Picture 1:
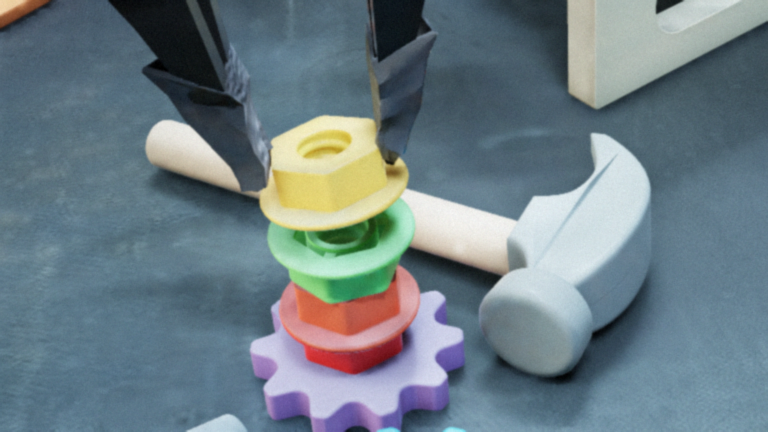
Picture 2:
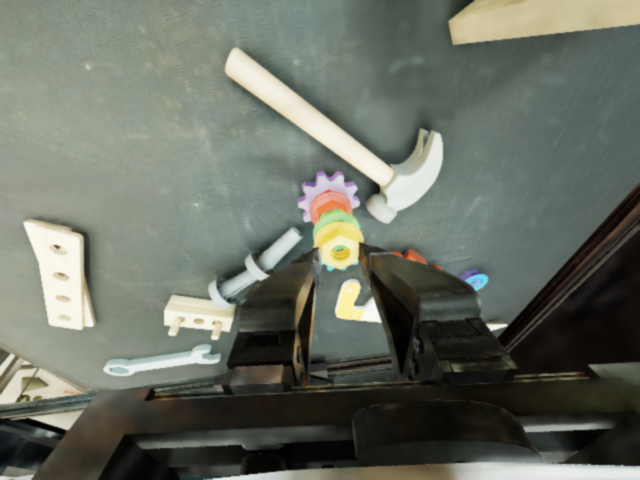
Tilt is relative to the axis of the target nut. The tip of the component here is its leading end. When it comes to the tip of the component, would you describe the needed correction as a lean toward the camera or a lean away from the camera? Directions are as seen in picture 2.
Toward
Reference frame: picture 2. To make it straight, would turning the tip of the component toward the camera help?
Yes
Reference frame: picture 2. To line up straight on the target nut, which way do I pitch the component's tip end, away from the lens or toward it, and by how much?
Toward the lens, 8°
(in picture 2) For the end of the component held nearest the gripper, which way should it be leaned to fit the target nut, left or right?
right
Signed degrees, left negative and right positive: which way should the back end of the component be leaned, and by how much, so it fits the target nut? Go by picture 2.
+4°
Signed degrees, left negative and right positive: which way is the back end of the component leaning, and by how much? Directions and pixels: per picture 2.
-4°
